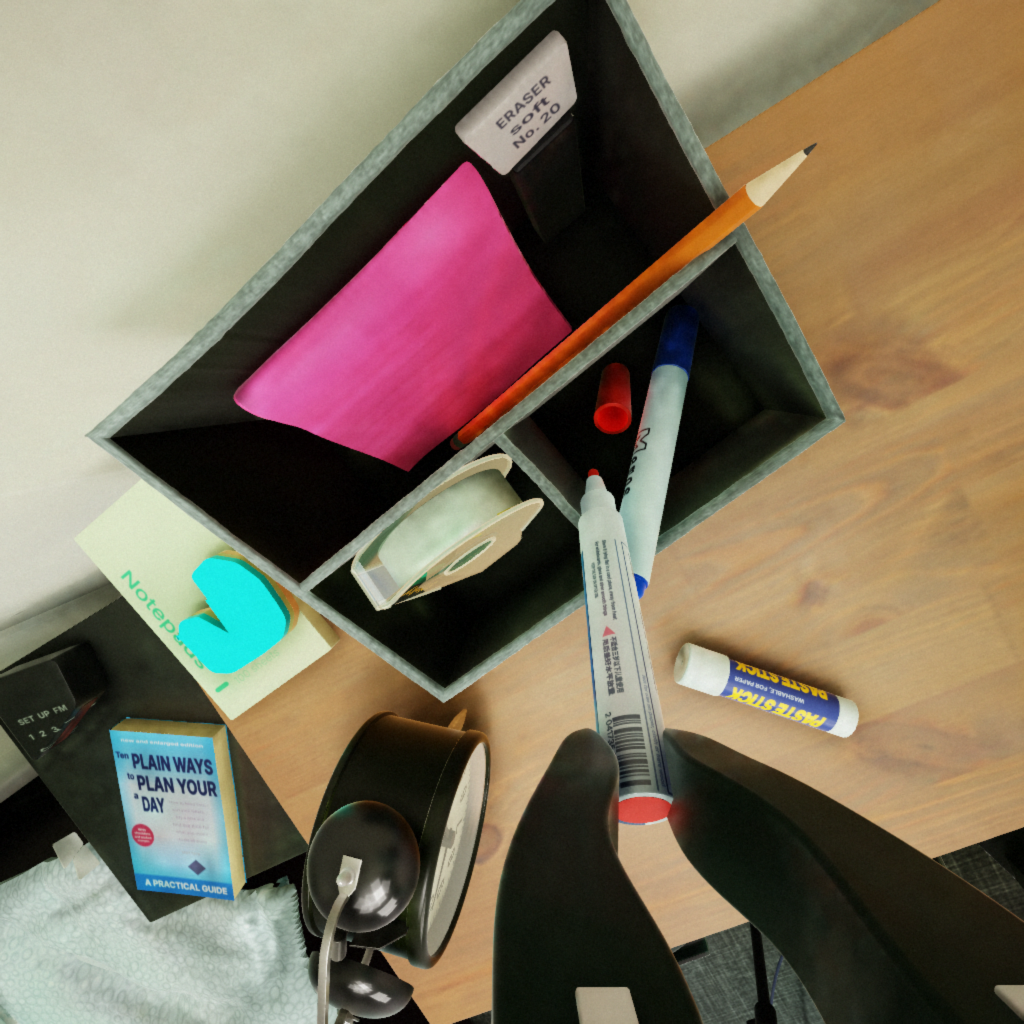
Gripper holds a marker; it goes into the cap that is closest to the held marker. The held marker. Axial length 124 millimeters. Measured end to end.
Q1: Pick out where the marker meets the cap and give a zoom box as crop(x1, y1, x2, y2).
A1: crop(510, 380, 660, 530)
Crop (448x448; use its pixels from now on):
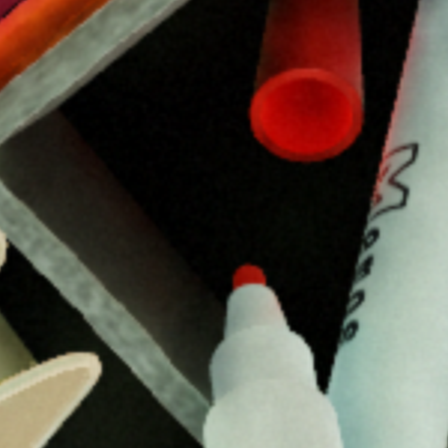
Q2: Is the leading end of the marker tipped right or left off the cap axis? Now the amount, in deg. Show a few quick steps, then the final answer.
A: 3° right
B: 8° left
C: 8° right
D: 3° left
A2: Leading end at [247, 274]
30 mm back along its center line: [271, 432]
If it were straight, that would be at [231, 438]
The difference has a component of 38.6 px right
At about 8.88 px/mm, that's 38.6 / 8.88 = 4.3 mm
Its back end leans asin(4.3 / 30) = 8° that way, so its leading end points left
So: B
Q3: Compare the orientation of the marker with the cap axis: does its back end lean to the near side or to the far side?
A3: near side
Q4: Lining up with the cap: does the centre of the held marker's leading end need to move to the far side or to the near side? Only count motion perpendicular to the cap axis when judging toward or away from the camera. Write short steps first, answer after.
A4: Leading end at [247, 274], cap at [306, 116]
Gap along the axis ≈ 29.4 mm
Pushed straight in, it lands at [261, 140]
Its miss has a component of 27.0 px to the far side
Scale that way ≈ 6.12 px/mm
Offset = 27.0 / 6.12 = 4.4 mm
So: near side
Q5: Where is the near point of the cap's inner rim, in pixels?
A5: [309, 77]
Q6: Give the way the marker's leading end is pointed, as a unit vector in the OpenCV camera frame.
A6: [0.02, -0.65, 0.76]
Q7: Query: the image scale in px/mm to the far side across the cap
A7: 6.2
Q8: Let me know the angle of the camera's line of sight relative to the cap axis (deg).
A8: 34
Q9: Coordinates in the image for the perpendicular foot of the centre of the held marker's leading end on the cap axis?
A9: [297, 249]
